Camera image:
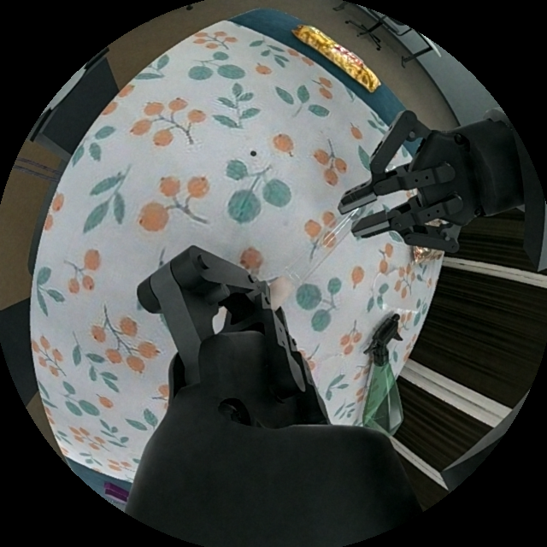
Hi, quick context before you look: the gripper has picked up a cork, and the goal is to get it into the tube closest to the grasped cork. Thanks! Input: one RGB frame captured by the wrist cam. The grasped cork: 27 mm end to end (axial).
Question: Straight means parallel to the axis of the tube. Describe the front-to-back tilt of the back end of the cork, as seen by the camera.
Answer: Leaning toward the camera
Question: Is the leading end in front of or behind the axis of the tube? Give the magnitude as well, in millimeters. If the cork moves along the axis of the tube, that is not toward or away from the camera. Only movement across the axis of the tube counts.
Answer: Unclear from this view: probably between 8 mm in front and 8 mm behind. A closer look or another angle would help.
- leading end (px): [288, 282]
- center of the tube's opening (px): [293, 276]
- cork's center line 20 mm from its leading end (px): [270, 298]
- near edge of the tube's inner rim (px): [294, 274]
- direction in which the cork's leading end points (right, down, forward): [0.70, -0.66, 0.28]
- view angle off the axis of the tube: 77.0 degrees
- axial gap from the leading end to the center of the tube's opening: 6 mm
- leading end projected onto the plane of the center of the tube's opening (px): [292, 277]
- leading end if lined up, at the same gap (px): [288, 281]
